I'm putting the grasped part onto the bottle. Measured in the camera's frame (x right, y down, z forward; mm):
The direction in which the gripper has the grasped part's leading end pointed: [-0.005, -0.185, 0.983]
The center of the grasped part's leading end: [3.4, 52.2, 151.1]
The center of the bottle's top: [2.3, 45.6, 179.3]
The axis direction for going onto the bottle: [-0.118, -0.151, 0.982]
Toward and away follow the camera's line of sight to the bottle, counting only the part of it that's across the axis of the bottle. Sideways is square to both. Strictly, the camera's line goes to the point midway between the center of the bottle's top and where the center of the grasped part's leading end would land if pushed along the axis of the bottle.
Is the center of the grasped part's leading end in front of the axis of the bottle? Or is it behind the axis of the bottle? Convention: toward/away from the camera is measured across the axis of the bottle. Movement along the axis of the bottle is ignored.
behind

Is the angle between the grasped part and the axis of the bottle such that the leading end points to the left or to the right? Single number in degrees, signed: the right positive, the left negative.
+6.7

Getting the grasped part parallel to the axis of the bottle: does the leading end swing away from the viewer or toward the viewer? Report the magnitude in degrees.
away, 0.1 degrees

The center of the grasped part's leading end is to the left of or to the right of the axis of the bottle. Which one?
left
